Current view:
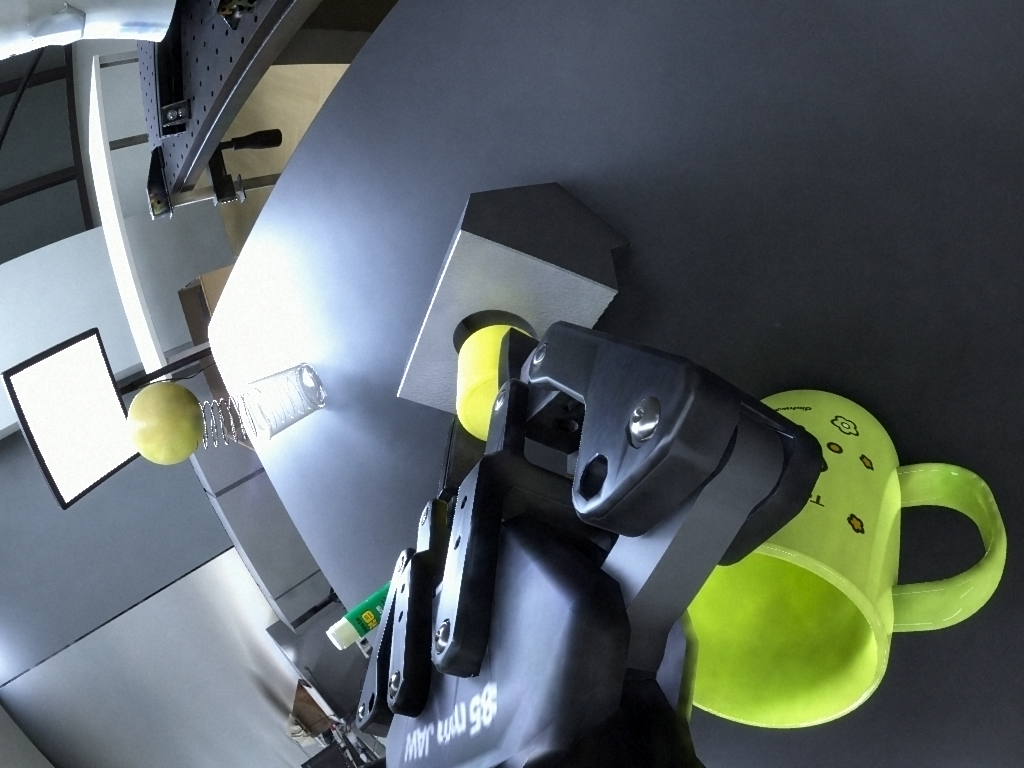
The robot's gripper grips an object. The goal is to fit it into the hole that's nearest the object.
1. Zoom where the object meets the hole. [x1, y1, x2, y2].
[410, 270, 600, 460]
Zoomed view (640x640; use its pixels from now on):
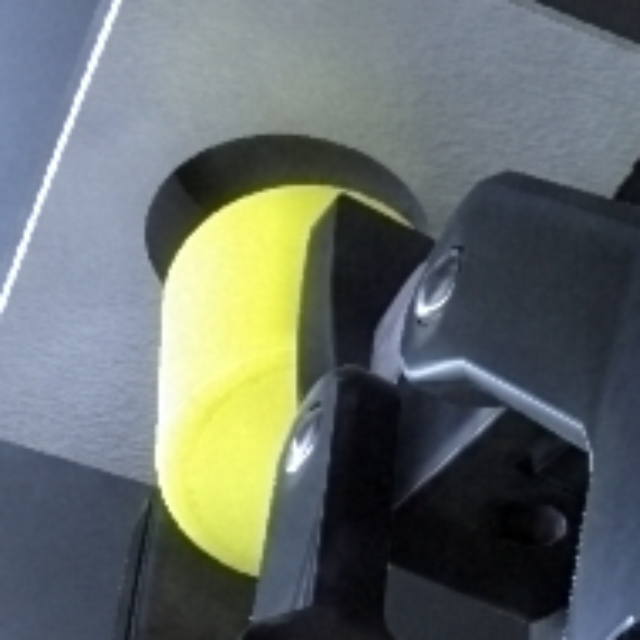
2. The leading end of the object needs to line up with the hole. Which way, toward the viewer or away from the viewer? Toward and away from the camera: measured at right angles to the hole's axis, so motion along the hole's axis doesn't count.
Toward
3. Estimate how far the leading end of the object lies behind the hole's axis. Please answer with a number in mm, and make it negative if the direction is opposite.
1.6
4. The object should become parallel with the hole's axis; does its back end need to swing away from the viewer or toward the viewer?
Away
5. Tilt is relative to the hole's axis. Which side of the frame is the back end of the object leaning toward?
Right
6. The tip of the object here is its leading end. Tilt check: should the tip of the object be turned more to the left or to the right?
right
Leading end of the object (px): x=304, y=308
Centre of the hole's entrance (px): x=287, y=246
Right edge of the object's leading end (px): x=443, y=316
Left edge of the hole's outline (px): x=144, y=231
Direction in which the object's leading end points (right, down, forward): [-0.06, -0.57, 0.82]
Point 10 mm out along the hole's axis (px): x=280, y=309
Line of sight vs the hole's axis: 43.1 degrees
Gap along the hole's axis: 8.0 mm
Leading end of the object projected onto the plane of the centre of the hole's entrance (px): x=309, y=258
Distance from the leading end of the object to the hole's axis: 3.0 mm
